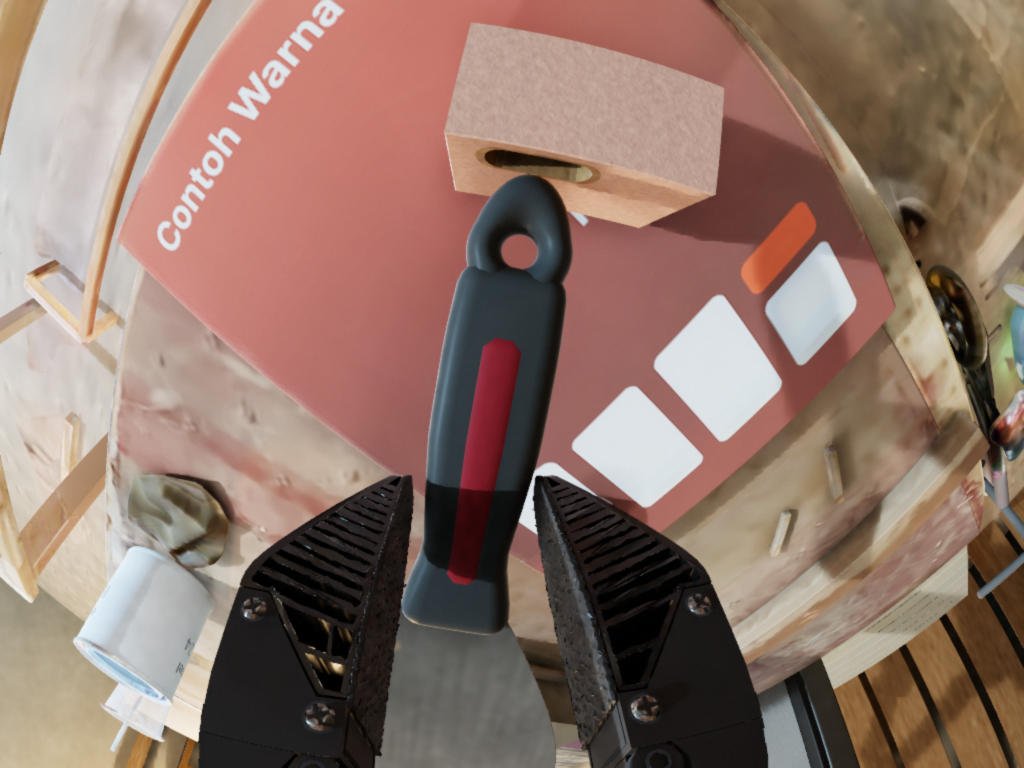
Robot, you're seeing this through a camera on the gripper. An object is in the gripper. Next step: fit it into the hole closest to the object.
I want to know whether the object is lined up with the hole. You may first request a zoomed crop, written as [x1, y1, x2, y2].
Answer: [290, 0, 830, 540]
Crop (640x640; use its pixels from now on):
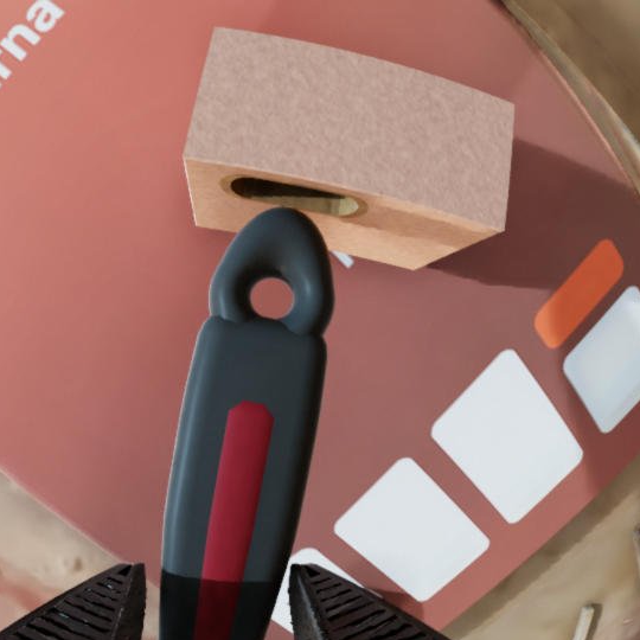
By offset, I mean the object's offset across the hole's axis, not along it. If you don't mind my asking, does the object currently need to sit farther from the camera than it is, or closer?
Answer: closer
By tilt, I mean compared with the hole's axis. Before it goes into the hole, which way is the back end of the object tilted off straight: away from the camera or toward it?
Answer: The back end is tilted 2.5° toward the camera.
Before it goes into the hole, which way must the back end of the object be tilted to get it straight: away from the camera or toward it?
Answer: The back end must be tilted 2.5° away from the camera.
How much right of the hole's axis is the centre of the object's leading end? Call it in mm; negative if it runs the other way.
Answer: -1
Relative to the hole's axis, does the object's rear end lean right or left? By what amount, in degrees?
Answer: 0.4° left
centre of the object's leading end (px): (289, 208)
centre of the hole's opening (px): (294, 196)
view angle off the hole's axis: 71.7°
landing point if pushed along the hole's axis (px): (290, 198)
